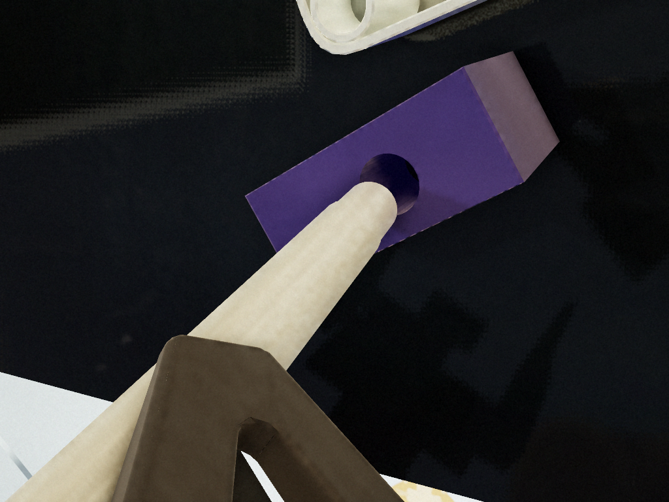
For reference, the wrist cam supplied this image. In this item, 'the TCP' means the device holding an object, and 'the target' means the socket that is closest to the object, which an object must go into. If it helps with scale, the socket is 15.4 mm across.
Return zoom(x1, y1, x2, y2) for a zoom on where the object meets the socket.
zoom(240, 70, 470, 300)
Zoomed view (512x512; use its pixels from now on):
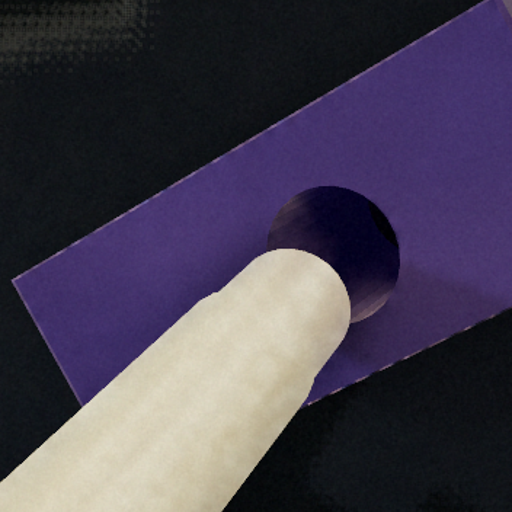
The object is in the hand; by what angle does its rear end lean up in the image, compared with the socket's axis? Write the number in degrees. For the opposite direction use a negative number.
-3.2
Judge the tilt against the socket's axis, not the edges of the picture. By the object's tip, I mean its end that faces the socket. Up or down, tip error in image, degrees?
Up 3.2°
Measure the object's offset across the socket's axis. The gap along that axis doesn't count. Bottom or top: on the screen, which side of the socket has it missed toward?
bottom
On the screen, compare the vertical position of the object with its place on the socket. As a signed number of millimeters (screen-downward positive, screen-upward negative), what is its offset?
+3.6 mm
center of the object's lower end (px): (294, 304)
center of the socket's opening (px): (332, 256)
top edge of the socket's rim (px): (333, 185)
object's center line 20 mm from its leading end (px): (236, 368)
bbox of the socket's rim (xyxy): [267, 186, 399, 324]
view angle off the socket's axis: 24.0°
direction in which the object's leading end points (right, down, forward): [0.32, -0.36, 0.88]
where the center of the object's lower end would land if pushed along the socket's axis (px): (321, 286)
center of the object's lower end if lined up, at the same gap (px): (305, 272)
